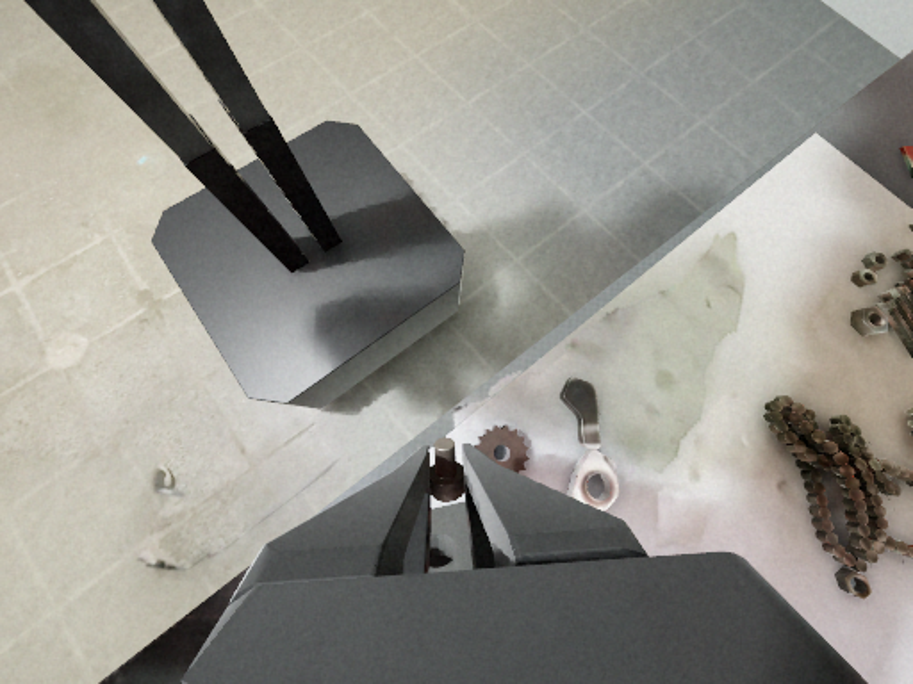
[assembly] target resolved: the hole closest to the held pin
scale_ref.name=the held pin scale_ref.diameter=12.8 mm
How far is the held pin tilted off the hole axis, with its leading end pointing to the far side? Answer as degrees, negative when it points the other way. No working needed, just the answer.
5
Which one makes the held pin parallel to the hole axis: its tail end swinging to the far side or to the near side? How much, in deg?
5 degrees to the far side
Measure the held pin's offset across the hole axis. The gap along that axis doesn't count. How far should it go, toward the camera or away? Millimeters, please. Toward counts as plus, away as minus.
-7 mm
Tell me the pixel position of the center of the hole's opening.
(437, 549)
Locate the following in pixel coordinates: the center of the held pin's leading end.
(447, 488)
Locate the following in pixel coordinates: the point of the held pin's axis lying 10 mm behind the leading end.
(446, 466)
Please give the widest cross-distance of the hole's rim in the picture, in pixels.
40
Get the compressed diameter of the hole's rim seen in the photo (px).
33
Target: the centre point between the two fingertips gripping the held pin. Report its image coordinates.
(446, 460)
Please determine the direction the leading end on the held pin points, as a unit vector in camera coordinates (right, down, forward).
[0.04, 0.93, 0.37]
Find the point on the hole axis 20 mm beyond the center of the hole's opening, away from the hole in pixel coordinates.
(434, 509)
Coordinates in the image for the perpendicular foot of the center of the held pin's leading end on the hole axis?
(431, 477)
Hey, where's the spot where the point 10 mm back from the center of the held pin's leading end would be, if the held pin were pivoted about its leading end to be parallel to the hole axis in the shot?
(446, 464)
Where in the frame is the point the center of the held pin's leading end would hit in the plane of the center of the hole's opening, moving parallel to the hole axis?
(452, 563)
